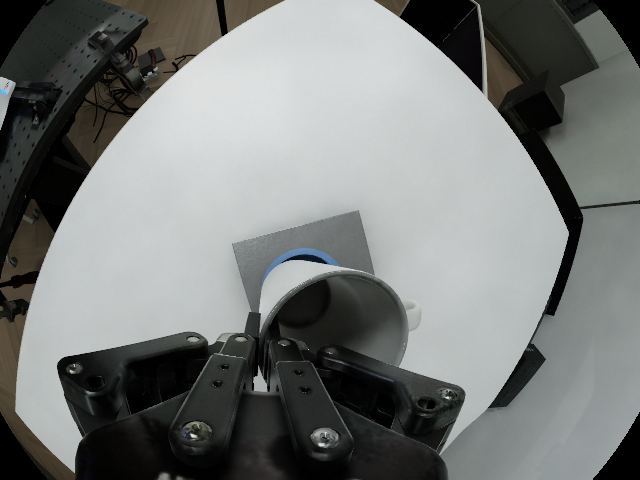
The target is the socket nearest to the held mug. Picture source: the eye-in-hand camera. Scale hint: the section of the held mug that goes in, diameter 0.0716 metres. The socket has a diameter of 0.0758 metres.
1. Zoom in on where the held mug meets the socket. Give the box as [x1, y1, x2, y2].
[200, 190, 370, 360]
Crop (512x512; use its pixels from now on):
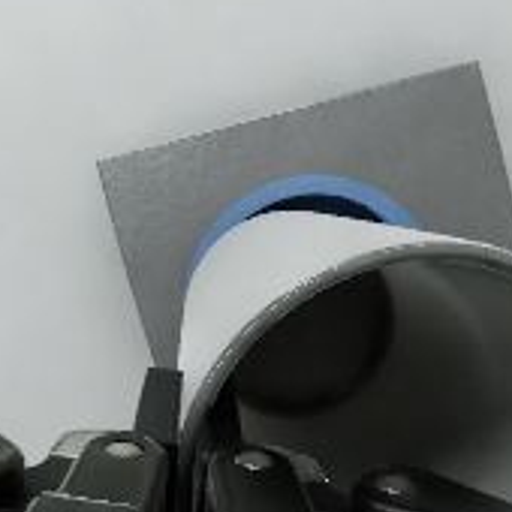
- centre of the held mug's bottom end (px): [290, 315]
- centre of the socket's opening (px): [316, 306]
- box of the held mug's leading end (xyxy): [184, 210, 392, 413]
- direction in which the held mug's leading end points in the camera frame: [-0.26, -0.02, 0.96]
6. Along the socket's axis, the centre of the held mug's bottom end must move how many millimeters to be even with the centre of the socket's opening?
Can't tell exactly when looking along the axis: roughly 0 to 18 mm. A look from the side would help.
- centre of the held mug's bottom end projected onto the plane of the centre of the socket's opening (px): [289, 312]
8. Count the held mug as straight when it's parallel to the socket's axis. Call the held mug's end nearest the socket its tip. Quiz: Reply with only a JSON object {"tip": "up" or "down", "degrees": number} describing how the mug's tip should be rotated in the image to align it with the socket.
{"tip": "down", "degrees": 2}
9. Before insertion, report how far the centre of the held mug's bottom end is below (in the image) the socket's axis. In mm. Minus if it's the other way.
2.0
